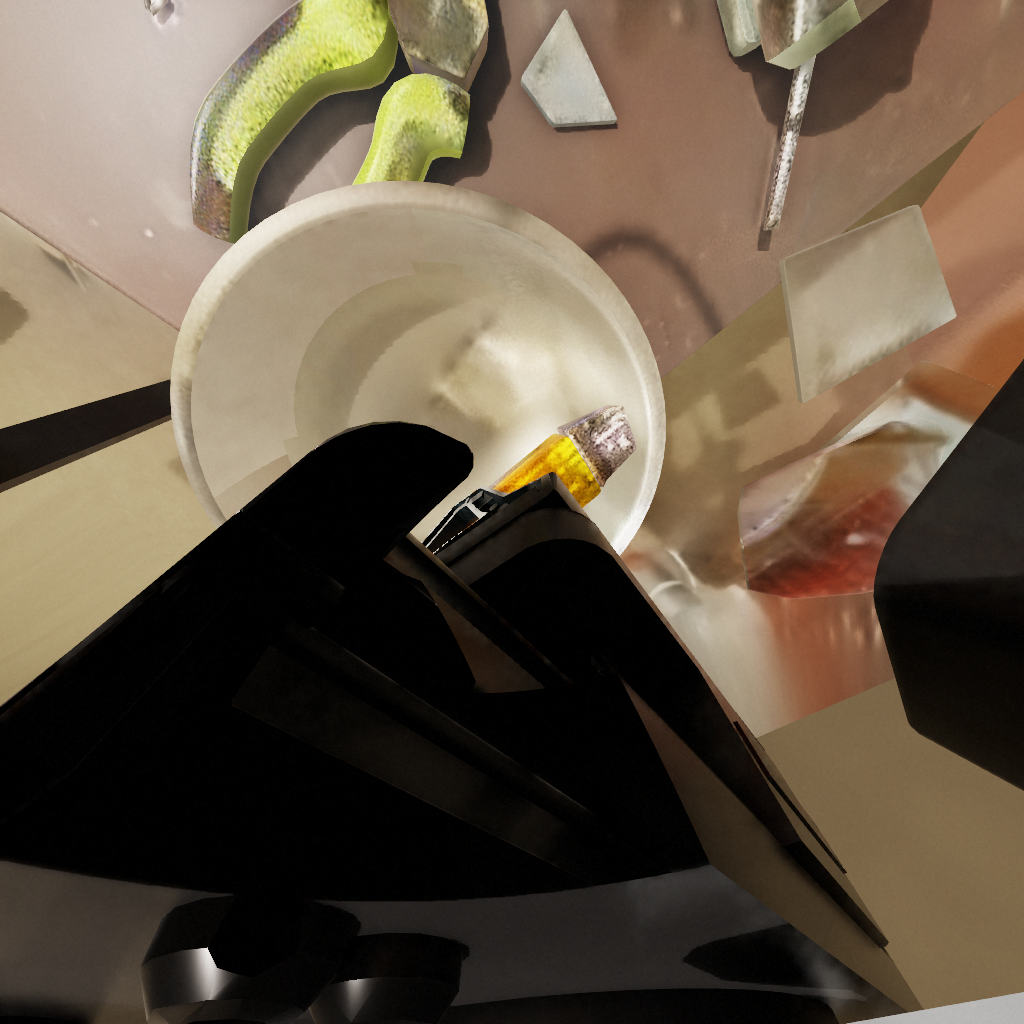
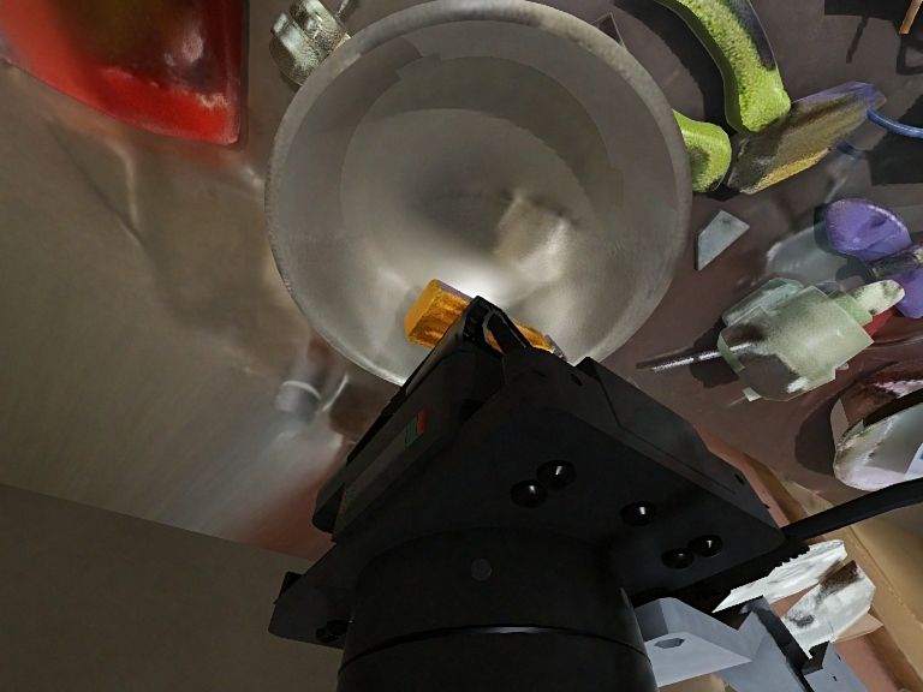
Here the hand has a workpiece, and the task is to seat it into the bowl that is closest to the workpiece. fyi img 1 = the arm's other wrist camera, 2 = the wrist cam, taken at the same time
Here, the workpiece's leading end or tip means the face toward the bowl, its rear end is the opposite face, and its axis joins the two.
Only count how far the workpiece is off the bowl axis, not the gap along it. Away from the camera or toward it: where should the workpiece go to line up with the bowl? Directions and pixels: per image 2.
Toward it
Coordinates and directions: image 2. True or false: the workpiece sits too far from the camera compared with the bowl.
True
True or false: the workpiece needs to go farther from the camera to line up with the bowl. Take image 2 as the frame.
False
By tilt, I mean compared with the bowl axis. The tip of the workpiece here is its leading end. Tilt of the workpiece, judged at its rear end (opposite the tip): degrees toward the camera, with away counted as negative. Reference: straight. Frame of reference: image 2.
-2.7°
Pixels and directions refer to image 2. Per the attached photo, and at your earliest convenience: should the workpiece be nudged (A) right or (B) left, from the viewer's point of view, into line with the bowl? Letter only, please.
B
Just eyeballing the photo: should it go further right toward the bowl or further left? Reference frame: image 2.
It should go further left.
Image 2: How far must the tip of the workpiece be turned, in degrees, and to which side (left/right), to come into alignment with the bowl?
14.9 degrees, right
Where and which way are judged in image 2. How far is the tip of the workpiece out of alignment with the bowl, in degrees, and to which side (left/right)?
14.9 degrees, left
